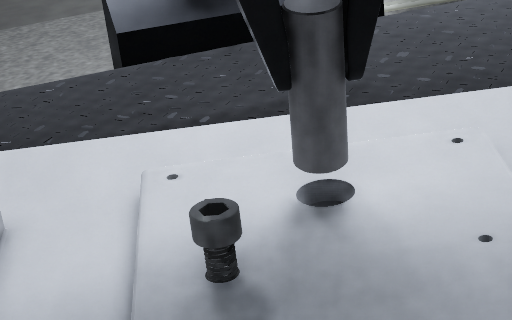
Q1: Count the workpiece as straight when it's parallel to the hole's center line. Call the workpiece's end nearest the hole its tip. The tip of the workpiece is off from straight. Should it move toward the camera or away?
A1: toward

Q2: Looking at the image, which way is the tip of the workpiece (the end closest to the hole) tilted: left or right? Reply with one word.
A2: left

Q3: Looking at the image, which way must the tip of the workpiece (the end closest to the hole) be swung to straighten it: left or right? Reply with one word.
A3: right
